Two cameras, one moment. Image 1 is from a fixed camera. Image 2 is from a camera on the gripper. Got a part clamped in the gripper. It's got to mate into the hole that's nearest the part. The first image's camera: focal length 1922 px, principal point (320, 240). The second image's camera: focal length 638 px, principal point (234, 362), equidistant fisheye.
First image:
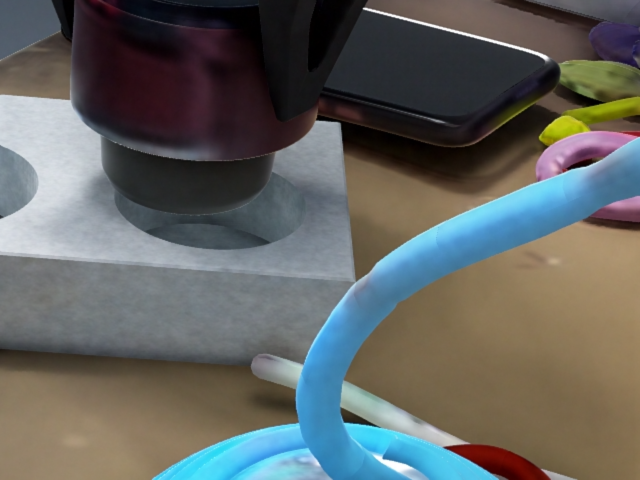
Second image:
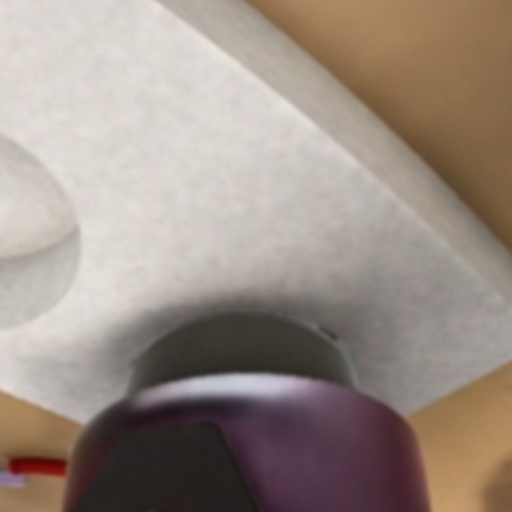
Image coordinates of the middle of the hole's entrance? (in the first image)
(210, 200)

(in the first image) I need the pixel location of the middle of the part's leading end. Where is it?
(185, 177)

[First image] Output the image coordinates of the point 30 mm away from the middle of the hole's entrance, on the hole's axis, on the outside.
(219, 104)

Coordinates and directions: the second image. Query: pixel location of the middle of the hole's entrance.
(244, 392)

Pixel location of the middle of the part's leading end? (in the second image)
(241, 377)

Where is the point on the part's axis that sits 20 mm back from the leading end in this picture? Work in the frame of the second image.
(241, 460)

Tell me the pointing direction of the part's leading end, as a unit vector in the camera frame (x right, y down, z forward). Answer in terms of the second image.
[0.00, -0.80, 0.59]

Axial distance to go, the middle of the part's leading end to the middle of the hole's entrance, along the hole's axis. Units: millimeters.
3.1 mm

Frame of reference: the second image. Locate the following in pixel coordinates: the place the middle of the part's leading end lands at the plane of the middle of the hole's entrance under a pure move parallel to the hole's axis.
(240, 366)

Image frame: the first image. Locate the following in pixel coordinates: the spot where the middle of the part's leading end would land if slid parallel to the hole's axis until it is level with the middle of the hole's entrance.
(185, 187)

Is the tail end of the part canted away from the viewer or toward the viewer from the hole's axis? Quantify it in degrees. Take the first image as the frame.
Toward, 1 deg

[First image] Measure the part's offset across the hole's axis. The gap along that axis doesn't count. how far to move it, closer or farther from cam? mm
closer, 6.9 mm

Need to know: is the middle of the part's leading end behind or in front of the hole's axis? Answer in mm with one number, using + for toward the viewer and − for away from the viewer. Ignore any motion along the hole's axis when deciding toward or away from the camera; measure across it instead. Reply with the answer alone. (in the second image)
+10.2

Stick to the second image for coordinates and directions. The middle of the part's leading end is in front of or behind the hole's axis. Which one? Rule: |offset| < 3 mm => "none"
In front
